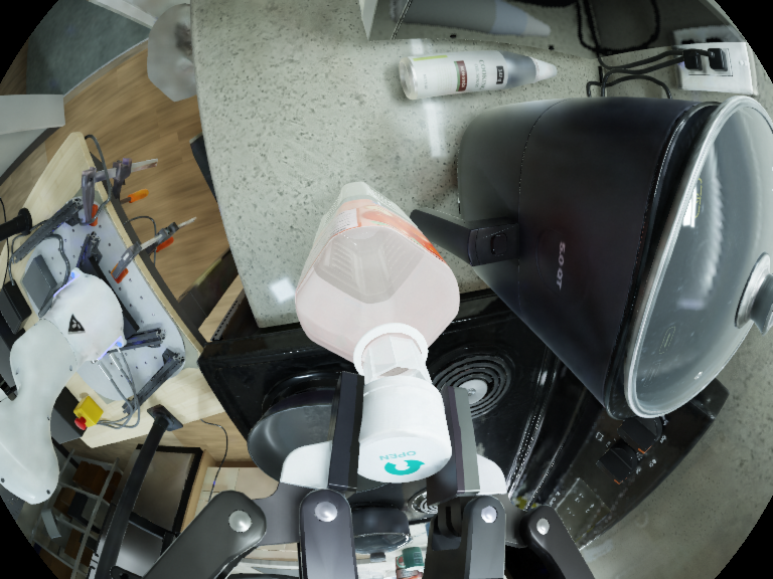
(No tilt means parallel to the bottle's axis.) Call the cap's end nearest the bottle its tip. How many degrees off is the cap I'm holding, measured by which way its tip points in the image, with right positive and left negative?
4°
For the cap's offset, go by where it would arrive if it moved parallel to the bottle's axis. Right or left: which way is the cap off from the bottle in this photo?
It's off to the left.
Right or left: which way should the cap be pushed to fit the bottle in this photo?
It should be pushed to the right.
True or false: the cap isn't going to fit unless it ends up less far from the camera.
False
